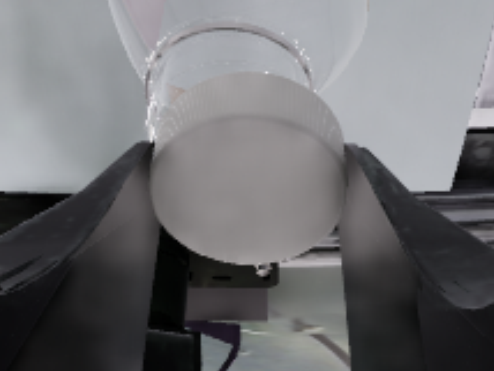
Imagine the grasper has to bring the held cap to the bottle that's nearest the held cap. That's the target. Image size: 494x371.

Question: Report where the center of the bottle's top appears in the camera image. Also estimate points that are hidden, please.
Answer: [225, 139]

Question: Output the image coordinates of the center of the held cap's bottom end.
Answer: [249, 152]

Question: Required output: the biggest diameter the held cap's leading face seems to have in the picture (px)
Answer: 188

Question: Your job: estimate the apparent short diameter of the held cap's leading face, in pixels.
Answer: 149

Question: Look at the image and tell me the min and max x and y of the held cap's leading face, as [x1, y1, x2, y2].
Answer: [155, 71, 343, 220]

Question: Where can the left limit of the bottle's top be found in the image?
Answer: [146, 135]

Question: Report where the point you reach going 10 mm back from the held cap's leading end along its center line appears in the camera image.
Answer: [248, 180]

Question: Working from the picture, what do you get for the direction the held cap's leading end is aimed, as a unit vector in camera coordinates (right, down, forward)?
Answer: [0.04, -0.54, 0.84]

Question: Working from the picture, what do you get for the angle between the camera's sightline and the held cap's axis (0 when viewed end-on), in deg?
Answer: 38

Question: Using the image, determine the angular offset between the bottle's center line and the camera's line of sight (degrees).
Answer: 46

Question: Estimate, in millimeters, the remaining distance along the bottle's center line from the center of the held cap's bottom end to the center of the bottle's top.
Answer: 6.0 mm

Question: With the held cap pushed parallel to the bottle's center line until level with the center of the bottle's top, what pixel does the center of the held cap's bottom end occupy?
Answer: [250, 133]

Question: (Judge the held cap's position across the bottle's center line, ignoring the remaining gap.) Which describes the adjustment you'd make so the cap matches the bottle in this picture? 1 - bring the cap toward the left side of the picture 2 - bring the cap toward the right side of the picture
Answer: 1

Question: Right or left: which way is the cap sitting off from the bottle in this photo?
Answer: right

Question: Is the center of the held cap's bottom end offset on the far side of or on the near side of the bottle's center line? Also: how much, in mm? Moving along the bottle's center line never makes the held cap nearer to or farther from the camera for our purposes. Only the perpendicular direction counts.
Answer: 2.3 mm to the near side

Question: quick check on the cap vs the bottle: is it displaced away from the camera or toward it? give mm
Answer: toward the camera, 2.3 mm

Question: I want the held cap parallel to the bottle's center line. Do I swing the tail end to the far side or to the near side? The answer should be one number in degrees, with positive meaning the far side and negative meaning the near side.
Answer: 9

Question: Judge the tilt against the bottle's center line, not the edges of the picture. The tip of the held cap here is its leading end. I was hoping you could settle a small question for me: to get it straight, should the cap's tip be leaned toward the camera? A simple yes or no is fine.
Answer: Yes
